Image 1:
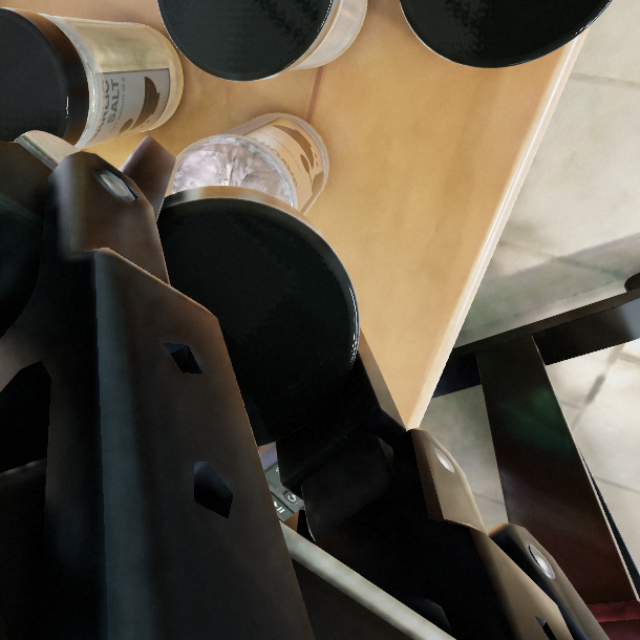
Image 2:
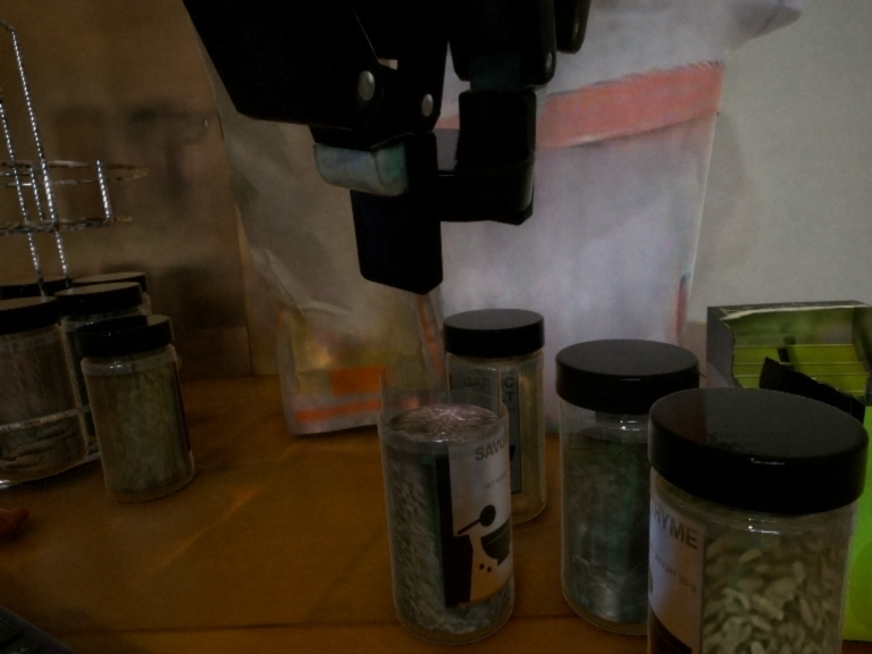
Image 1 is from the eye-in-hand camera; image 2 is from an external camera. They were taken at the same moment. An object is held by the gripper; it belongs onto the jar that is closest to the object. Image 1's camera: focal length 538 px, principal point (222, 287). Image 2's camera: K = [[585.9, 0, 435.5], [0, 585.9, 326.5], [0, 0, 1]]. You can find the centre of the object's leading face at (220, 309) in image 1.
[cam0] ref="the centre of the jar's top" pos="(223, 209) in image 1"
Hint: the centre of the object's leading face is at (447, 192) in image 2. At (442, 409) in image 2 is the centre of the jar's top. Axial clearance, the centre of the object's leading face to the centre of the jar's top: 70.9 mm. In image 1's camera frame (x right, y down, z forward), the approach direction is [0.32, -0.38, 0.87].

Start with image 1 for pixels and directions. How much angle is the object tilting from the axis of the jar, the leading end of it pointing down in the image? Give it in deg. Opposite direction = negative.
3

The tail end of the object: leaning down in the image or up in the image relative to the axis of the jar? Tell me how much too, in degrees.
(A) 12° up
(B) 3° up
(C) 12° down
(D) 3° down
B
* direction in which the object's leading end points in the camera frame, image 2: [-0.05, 0.85, 0.52]
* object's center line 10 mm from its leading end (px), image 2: (449, 155)

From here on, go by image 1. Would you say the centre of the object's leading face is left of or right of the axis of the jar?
right

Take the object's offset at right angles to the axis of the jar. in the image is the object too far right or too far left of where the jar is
too far right
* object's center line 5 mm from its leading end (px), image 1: (220, 320)

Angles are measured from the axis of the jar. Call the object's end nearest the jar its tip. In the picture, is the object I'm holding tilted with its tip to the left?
Yes

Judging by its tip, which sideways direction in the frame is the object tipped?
Left
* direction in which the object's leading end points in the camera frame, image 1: [-0.01, -0.35, 0.94]
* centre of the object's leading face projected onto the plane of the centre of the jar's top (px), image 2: (460, 436)
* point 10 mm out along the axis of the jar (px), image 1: (213, 218)
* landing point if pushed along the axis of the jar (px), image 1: (297, 209)

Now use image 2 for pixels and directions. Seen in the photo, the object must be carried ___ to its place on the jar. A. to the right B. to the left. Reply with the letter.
B

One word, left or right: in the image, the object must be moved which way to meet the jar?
left

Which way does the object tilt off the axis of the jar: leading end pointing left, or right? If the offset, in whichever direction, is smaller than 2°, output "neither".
left

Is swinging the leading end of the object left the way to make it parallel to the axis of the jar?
no
